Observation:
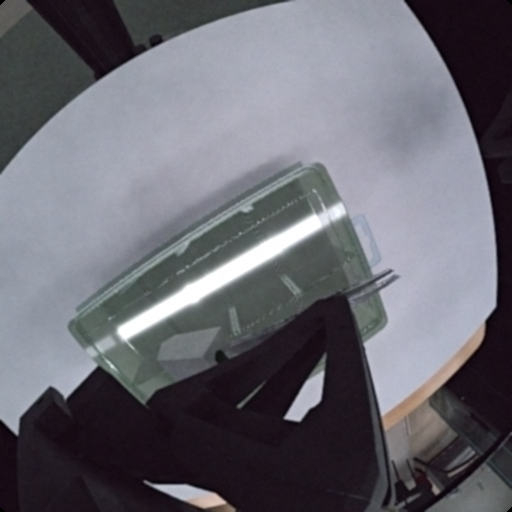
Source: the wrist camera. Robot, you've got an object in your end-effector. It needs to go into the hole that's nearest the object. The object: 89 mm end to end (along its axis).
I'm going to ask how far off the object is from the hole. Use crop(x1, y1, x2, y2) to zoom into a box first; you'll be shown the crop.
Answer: crop(180, 300, 280, 400)
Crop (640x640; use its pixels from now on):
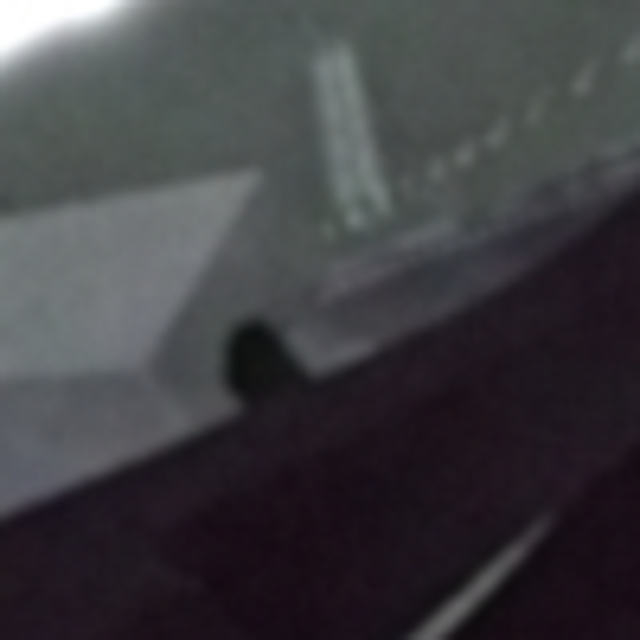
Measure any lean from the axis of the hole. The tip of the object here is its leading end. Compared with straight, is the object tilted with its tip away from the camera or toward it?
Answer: It's tilted with its tip toward the camera.
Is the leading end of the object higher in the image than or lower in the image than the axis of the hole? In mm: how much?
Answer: Higher, 3.8 mm
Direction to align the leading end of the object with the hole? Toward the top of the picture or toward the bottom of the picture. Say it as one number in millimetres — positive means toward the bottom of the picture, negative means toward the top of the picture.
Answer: 3.8
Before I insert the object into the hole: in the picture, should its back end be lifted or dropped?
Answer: Dropped
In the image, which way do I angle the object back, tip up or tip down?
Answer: Tip up
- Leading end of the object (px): [287, 333]
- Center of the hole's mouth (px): [271, 383]
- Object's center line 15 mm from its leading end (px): [459, 265]
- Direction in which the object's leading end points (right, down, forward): [-0.88, 0.45, 0.17]
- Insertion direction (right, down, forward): [-0.81, 0.32, 0.49]
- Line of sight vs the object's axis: 64°
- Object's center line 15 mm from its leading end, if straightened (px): [444, 312]
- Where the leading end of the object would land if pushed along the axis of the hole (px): [257, 336]
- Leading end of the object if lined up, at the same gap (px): [301, 380]
